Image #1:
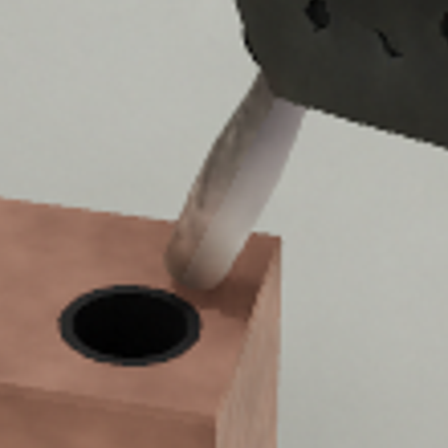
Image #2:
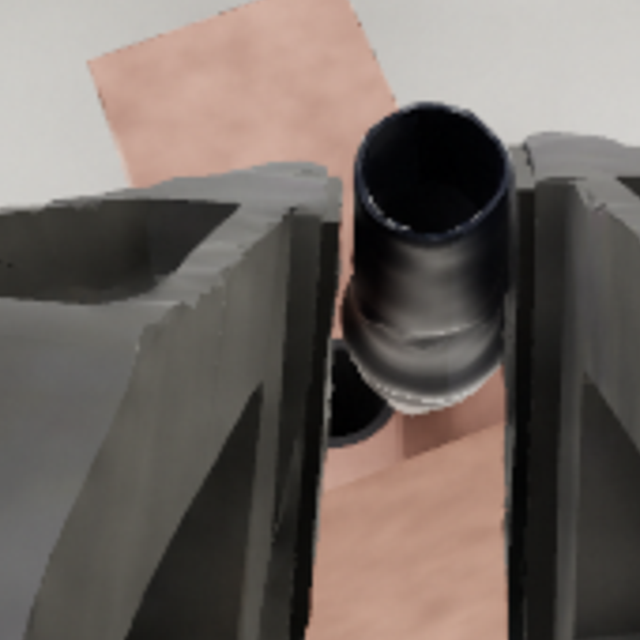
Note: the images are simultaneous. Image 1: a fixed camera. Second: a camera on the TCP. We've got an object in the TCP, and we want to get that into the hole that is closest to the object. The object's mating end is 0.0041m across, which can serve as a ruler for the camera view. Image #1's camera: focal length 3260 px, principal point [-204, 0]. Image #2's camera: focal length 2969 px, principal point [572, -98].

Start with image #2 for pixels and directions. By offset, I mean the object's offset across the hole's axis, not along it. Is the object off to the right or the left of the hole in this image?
The right
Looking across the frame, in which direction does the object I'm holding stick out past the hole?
To the right.
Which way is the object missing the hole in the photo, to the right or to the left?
It's missing it to the right.
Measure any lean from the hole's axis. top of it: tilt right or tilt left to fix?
left
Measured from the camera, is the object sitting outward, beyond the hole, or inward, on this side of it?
Inward
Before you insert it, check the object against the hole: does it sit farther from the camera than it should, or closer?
Closer
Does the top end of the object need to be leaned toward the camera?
No
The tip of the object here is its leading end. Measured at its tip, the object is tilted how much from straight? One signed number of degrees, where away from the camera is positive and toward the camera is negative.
+19°
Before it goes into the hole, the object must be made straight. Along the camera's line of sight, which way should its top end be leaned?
Away from the camera
